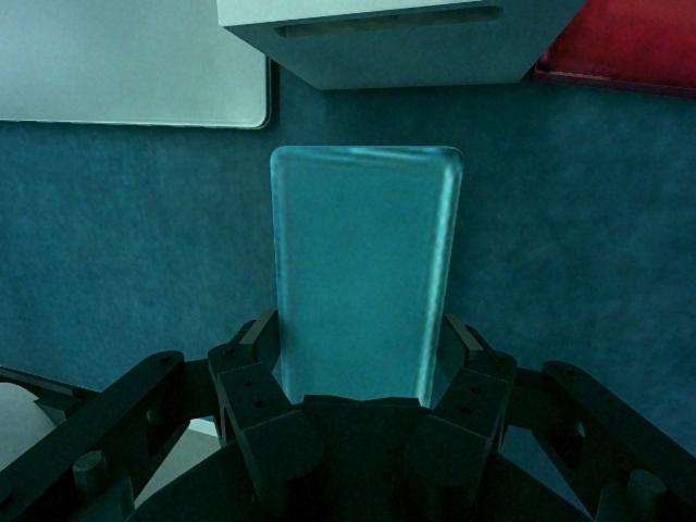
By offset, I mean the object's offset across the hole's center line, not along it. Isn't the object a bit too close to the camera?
No
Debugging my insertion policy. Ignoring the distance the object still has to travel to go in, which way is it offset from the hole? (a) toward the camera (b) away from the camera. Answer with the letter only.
b
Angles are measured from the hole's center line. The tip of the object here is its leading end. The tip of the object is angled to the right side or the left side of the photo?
It is angled to the left side.
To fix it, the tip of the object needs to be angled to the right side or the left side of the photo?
It needs to be angled to the right side.
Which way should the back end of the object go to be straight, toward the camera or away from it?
Toward the camera, by 4°.
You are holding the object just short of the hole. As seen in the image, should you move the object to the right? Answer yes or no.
Yes
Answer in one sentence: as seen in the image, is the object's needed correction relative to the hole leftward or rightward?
Its needed correction is rightward.
